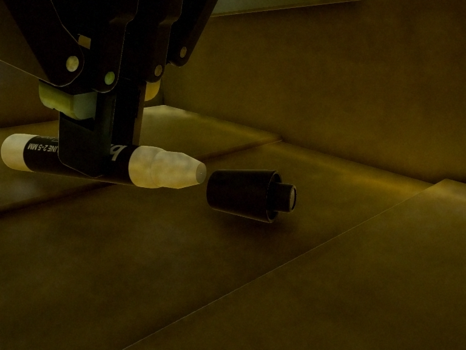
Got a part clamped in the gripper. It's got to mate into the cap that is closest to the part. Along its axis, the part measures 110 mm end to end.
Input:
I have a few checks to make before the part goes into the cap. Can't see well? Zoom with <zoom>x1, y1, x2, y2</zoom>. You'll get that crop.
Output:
<zoom>90, 110, 230, 250</zoom>
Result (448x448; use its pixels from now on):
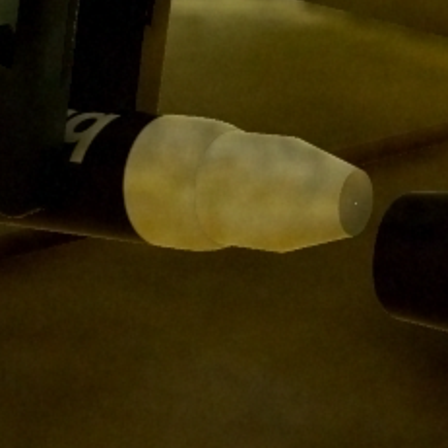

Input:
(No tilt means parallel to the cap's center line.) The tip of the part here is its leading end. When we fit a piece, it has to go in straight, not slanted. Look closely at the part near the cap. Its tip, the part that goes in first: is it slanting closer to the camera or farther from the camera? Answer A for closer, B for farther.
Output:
A

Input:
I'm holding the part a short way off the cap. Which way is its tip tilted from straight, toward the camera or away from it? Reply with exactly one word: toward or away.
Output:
toward

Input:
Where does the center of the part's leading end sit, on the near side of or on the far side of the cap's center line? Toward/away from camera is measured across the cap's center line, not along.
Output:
Near side

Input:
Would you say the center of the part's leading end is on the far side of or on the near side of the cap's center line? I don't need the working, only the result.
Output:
Near side

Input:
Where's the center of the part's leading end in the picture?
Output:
(356, 202)

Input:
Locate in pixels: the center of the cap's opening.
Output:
(404, 254)

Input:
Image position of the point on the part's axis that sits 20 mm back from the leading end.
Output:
(221, 186)

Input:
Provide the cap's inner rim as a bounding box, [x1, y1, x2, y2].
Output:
[374, 194, 431, 315]

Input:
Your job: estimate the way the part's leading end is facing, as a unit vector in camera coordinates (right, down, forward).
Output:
[0.89, 0.10, -0.43]

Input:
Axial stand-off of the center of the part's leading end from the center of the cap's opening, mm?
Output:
6.2 mm

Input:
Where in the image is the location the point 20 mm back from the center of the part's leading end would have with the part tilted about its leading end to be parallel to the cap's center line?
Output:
(219, 188)

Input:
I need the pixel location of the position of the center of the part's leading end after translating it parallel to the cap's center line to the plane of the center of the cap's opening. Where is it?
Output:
(401, 207)

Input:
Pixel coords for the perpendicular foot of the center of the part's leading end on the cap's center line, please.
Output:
(359, 249)

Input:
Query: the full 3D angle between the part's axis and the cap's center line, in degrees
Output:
1.7
